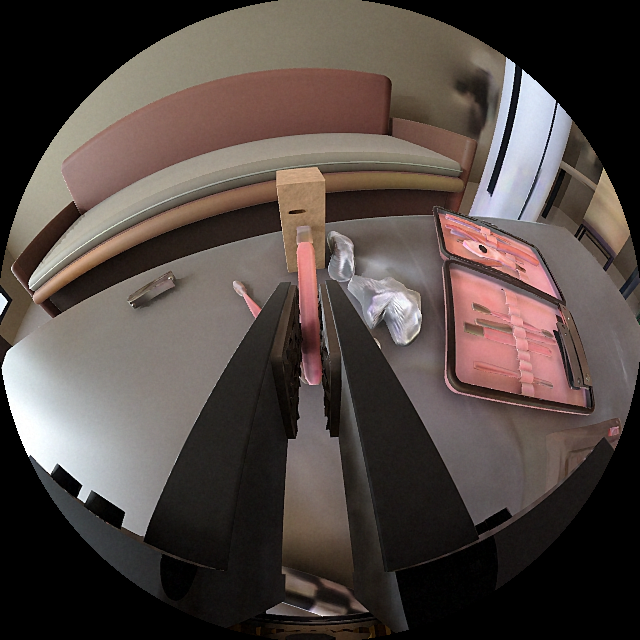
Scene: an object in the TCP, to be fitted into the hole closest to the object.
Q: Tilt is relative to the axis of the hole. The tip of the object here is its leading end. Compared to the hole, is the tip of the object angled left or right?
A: Right.
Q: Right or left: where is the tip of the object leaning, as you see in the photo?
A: right
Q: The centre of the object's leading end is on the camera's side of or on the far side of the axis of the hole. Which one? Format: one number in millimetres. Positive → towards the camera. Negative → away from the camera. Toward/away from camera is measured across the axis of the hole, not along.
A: -9.3
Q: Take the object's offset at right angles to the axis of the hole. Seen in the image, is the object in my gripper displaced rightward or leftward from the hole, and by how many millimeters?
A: Rightward, 1.9 mm
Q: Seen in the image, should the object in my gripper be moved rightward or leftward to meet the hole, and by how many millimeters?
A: Leftward, 1.9 mm
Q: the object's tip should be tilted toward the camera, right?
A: no
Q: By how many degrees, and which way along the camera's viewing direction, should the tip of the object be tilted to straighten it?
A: 8° away from the camera
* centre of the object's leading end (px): (304, 226)
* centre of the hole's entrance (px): (297, 211)
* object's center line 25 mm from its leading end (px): (305, 257)
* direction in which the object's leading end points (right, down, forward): [-0.08, -0.89, 0.45]
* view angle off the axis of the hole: 26°
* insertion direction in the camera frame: [-0.16, -0.80, 0.58]
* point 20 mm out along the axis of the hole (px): (300, 229)
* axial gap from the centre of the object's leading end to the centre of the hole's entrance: 2.6 mm
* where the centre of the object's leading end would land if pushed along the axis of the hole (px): (303, 224)
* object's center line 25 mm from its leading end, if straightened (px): (309, 251)
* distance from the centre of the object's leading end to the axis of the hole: 9.4 mm
